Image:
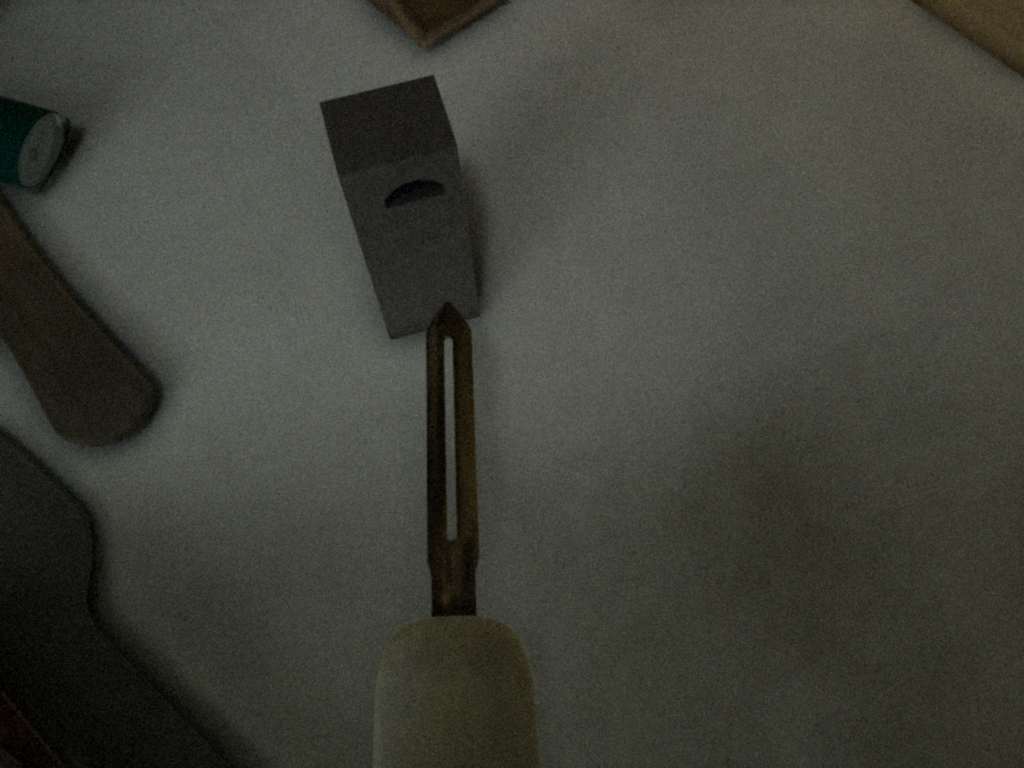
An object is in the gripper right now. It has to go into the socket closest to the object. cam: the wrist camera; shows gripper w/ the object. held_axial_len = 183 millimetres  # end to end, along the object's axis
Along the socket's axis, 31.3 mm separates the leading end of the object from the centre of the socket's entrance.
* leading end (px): [447, 302]
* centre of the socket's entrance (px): [413, 191]
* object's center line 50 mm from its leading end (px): [451, 520]
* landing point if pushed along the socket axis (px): [414, 191]
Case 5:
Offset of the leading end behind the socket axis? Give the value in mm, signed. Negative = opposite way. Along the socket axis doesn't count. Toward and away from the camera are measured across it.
+0.2
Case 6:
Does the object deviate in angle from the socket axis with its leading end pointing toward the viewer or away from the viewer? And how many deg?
away, 2°
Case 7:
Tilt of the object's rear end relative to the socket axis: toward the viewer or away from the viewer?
toward
